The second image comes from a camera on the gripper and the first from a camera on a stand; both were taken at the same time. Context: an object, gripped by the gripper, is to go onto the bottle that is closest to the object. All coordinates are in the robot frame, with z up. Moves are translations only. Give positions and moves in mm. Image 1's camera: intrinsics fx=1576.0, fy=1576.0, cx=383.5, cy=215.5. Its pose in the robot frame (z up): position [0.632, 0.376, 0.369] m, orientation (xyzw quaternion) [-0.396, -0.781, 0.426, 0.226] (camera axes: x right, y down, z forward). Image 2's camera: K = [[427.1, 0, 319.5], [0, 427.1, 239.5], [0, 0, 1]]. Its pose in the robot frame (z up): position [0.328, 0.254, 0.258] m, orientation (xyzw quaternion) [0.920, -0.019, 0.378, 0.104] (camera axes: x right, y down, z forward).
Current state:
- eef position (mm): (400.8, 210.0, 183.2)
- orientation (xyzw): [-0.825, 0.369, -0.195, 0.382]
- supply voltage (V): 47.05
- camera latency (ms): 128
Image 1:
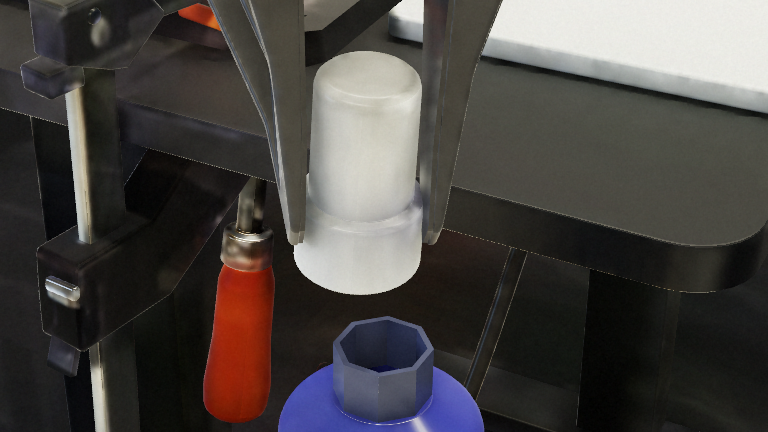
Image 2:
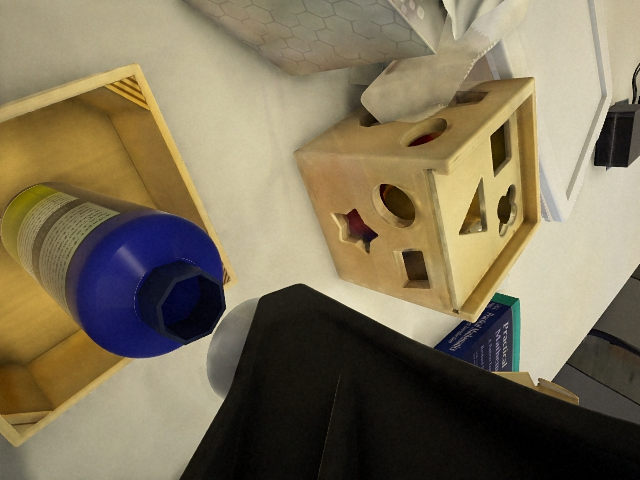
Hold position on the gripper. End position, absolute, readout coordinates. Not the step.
(400.8, 210.0, 183.2)

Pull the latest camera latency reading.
128 ms

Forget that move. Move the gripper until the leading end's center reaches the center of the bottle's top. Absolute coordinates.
(397.2, 215.2, 157.9)
